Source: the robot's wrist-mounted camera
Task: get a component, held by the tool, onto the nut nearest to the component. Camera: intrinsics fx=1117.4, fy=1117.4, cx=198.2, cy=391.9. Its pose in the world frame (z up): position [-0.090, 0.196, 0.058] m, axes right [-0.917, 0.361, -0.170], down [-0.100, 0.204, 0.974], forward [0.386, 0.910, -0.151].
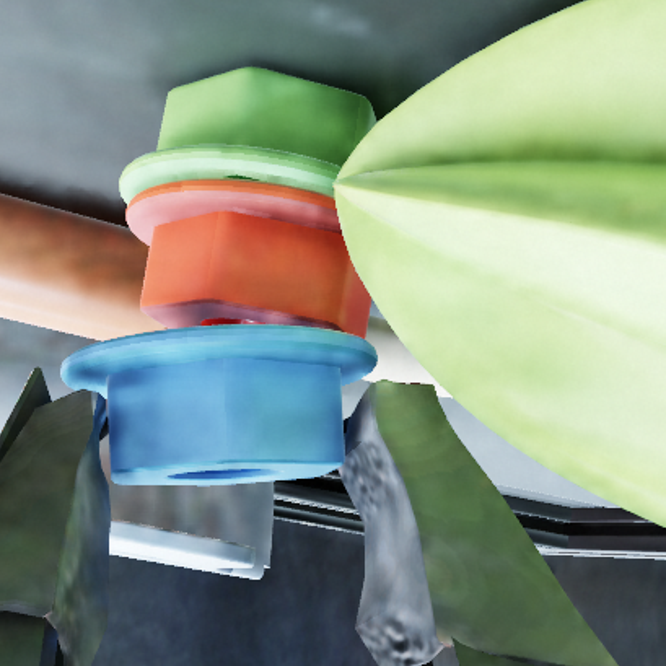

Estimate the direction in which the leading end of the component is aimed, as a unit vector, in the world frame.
[0.20, -0.07, -0.98]

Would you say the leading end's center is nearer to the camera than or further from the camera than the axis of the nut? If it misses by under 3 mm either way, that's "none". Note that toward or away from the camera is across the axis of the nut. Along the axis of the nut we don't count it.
nearer

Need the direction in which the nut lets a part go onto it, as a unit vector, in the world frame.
[0.00, 0.00, -1.00]

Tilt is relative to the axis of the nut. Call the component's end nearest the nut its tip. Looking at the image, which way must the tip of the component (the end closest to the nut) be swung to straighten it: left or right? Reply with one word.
right

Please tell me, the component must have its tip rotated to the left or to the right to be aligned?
To the right.

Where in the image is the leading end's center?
[218, 356]

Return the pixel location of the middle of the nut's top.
[252, 333]

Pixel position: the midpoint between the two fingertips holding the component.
[221, 380]

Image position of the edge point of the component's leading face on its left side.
[60, 362]

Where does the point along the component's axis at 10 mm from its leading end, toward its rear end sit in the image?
[222, 447]

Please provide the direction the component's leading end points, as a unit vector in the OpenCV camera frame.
[-0.04, -0.99, 0.16]

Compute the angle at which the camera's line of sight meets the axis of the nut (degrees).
78°

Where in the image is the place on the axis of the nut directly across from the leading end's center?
[245, 376]

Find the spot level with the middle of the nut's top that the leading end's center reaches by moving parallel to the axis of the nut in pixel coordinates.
[226, 311]

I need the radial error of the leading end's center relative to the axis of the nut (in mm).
9.9 mm
